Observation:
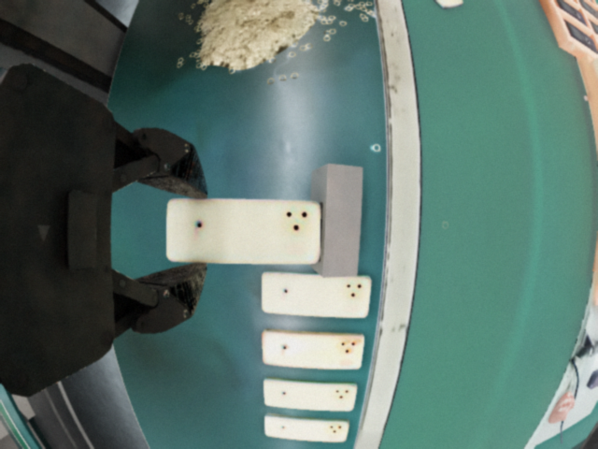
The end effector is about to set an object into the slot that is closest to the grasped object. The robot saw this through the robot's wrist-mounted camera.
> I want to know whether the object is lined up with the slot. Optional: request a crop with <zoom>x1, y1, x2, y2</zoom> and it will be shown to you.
<zoom>110, 120, 340, 350</zoom>
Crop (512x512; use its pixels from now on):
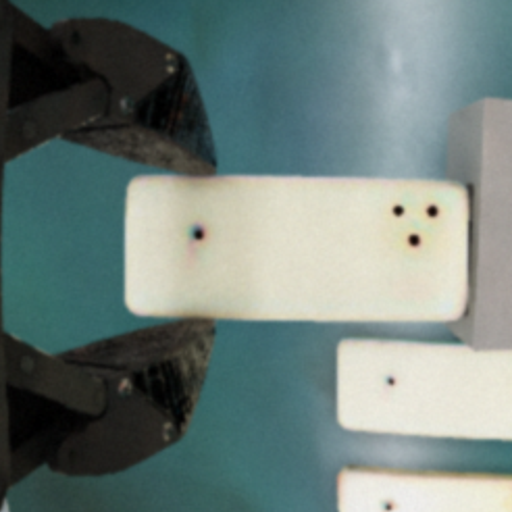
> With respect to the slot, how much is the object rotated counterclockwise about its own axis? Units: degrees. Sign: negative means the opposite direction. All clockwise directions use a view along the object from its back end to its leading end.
5
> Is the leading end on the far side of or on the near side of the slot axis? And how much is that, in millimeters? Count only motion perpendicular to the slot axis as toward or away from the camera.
Can't tell exactly from this view: somewhere between 12.0 mm to the near side and 1.0 mm to the near side. A closer look or another angle would help.
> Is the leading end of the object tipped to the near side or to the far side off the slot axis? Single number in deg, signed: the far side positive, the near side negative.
-4
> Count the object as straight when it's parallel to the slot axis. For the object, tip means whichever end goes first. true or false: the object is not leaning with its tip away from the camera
true
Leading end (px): (466, 251)
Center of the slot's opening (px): (467, 251)
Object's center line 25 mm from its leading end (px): (397, 250)
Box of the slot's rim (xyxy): [460, 183, 474, 320]
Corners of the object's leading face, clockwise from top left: (464, 189), (470, 186), (468, 315), (462, 312)
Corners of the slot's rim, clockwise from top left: (466, 183), (474, 183), (467, 320), (460, 315)
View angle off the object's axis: 76°
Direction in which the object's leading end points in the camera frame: [0.99, 0.02, 0.16]
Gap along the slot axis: 2.7 mm
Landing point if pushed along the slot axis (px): (473, 251)
